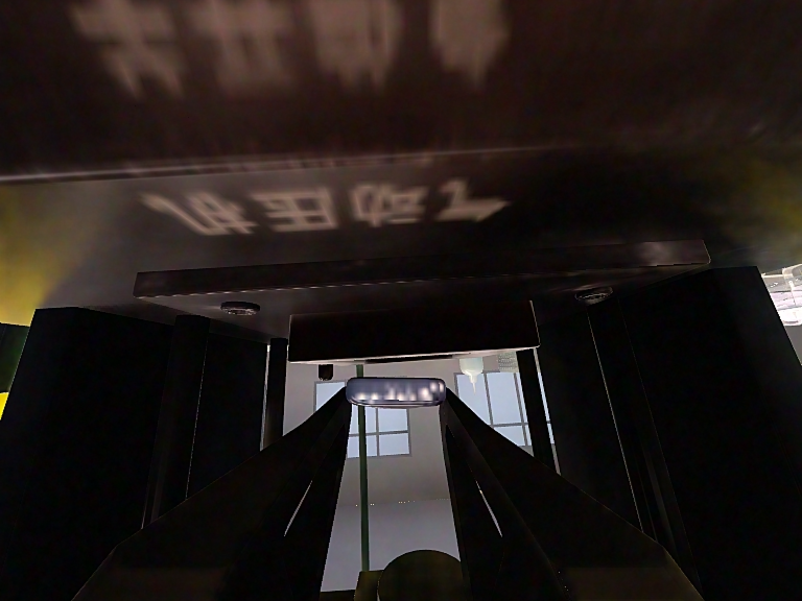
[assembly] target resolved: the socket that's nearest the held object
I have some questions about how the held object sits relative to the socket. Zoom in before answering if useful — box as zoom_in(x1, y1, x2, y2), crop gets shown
zoom_in(280, 210, 570, 500)
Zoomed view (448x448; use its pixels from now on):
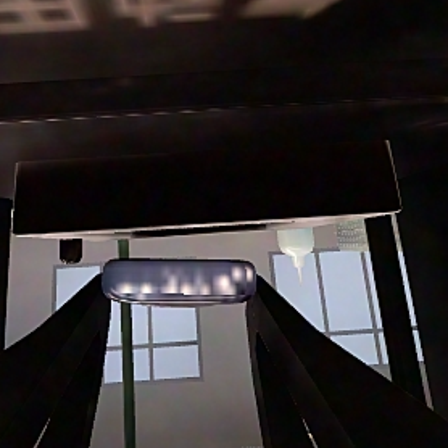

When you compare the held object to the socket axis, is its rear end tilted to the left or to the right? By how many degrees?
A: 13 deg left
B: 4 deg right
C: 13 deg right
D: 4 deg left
D

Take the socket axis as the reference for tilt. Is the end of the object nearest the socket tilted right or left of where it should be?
right

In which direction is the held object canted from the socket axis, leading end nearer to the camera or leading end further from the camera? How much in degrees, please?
4 deg further

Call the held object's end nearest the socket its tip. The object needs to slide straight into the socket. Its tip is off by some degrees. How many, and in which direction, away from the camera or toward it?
4 degrees, away from the camera.
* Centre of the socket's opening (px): [202, 231]
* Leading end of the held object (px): [178, 261]
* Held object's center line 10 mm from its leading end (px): [177, 299]
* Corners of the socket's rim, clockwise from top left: [101, 233], [309, 220], [267, 229], [133, 238]
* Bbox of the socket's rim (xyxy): [101, 220, 309, 238]
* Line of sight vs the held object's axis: 88 deg
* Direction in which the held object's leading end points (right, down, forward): [0.01, -0.95, 0.33]
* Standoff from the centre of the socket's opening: 8.2 mm
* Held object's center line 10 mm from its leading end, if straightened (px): [180, 299]
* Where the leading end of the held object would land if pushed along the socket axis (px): [176, 232]
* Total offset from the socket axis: 7.6 mm
